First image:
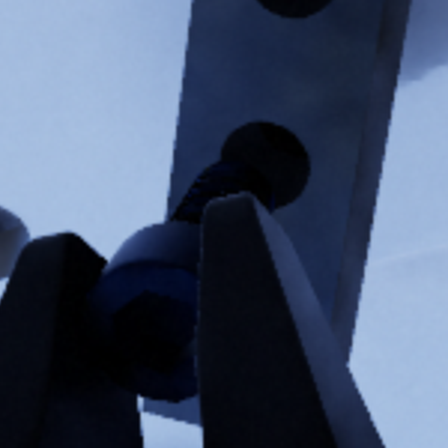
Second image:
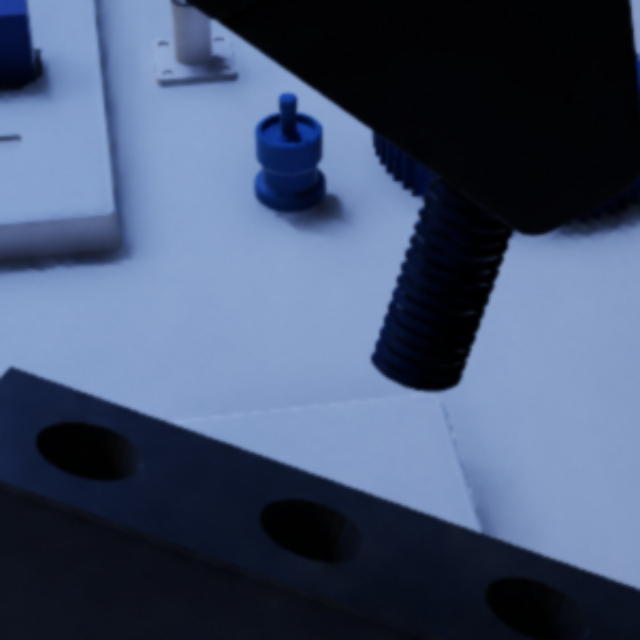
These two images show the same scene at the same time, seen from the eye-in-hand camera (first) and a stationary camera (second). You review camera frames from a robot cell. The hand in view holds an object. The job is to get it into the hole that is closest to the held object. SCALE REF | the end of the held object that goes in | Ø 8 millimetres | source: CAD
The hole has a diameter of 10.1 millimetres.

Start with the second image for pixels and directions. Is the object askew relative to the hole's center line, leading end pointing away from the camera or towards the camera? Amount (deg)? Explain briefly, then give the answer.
If it were straight, the object would be seen about 66° from end-on
It's seen about 63° from end-on
Its tail end leans 66 - 63 = 3° towards the camera, so its leading end points away from the camera
Answer: 3° away
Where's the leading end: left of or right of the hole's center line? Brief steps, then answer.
Leading end at (415, 368), hole at (312, 530)
Gap along the axis ≈ 19.4 mm
Pushed straight in, it lands at (352, 551)
Its miss has a component of 44.3 px right
Scale that way ≈ 10.85 px/mm
Offset = 44.3 / 10.85 = 4.1 mm
Answer: Right
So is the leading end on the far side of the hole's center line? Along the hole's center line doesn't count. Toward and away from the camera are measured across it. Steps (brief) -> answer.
The second image: leading end at (415, 368), hole at (312, 530)
The first image: leading end at (233, 197), hole at (264, 165)
Let g be the gap along the axis, d the offset away from the second image's camera, and s the offset to the right in the second image
s ≈ 4.1 mm
In the second image it looks 16.1 mm out along the axis: 0.86 g + 0.51 d - 0.01 s = 16.1
In the first image it looks -0.6 mm across the axis (right is positive): -0.9 d - 0.43 s = -0.6
Solving: g = 19.5 mm, d = -1.3 mm
Answer: No
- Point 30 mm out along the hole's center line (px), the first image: (186, 278)
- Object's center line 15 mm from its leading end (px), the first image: (197, 262)
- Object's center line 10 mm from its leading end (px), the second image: (449, 268)
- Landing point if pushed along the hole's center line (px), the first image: (279, 132)
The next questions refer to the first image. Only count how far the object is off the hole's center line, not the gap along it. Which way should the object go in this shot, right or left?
It should go left.
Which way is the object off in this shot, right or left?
It's off to the right.
